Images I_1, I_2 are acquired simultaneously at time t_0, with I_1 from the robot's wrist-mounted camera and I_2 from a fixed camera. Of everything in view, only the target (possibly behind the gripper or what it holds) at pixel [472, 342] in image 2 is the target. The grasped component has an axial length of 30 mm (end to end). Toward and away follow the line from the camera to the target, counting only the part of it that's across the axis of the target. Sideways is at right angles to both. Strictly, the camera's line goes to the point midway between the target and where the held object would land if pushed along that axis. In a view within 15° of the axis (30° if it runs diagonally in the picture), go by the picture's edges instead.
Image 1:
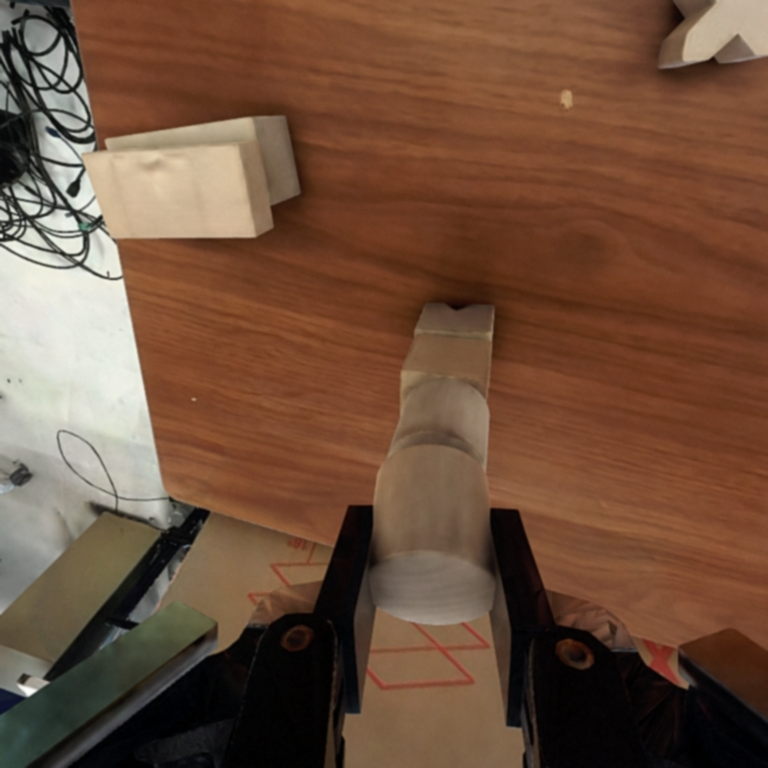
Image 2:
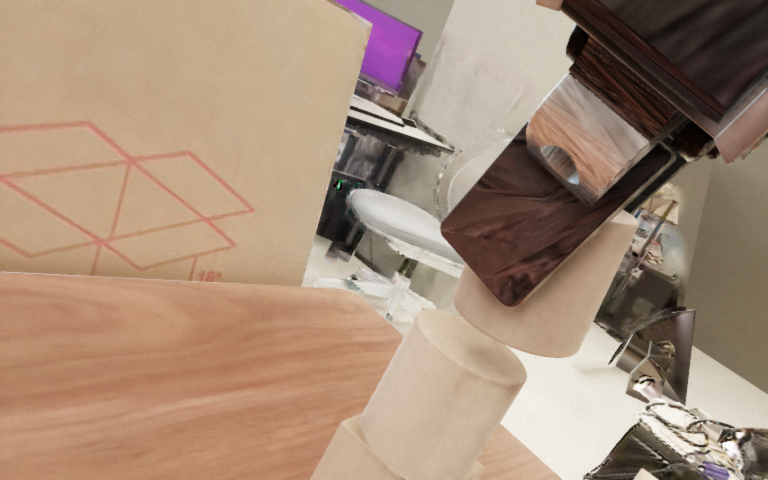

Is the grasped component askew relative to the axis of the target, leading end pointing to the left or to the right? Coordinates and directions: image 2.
Right

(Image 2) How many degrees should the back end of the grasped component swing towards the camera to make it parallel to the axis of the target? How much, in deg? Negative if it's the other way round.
-7

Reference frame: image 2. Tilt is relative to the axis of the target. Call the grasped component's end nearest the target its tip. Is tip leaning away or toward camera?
away

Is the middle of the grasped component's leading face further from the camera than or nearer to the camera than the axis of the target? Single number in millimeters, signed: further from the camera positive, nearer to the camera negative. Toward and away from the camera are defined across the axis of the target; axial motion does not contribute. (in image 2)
-2

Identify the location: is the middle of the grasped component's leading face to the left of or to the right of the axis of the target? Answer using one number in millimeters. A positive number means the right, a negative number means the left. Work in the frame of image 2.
5

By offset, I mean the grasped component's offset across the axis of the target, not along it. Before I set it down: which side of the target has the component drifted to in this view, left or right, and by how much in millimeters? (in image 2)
Right, 5 millimeters

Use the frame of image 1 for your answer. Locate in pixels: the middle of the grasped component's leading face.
(431, 482)

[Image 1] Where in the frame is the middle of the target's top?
(434, 472)

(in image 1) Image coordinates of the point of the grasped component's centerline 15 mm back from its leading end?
(431, 532)

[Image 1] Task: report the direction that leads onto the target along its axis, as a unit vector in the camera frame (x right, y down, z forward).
[0.23, -0.51, 0.83]

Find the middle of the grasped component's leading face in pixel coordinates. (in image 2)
(514, 320)

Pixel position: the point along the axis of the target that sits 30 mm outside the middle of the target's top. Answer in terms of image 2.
(540, 228)

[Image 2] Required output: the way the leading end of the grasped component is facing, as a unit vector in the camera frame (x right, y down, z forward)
[-0.29, 0.90, 0.32]

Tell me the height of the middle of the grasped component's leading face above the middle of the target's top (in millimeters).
10

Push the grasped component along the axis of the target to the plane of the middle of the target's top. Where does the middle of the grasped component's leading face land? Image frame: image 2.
(491, 358)

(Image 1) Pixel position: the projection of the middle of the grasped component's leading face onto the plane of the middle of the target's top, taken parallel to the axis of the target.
(436, 457)
